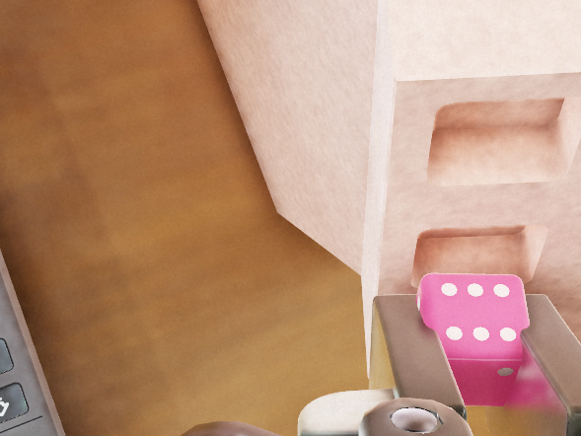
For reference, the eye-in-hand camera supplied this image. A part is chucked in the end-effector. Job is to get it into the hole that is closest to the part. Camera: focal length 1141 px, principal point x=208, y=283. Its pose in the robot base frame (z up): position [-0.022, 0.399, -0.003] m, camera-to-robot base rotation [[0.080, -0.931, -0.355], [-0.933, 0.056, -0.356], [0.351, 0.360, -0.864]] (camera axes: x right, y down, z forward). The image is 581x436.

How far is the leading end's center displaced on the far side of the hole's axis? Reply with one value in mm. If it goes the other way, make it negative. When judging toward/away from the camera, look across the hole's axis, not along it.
3.6
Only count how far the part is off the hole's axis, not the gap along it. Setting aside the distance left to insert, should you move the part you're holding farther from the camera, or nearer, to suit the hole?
Nearer
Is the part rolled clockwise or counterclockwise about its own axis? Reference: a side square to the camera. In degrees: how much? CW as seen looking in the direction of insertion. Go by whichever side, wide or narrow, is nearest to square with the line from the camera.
15° clockwise
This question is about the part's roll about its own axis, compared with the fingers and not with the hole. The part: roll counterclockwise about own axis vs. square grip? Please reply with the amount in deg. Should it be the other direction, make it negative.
-2
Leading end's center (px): x=462, y=298
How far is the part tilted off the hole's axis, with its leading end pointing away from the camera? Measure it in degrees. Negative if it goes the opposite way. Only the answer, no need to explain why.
8
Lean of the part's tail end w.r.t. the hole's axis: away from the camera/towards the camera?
Towards
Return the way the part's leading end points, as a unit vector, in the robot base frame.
[0.55, -0.27, -0.79]
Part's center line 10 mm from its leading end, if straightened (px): x=469, y=363
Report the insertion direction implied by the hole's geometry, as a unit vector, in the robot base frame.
[0.66, -0.22, -0.72]
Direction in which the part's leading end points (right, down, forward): [0.02, -0.81, 0.58]
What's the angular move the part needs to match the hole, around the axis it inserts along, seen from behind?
5 degrees counterclockwise
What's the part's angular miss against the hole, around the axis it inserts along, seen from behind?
5 degrees clockwise
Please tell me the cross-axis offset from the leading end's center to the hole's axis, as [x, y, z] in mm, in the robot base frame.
[3.2, -0.3, 3.0]
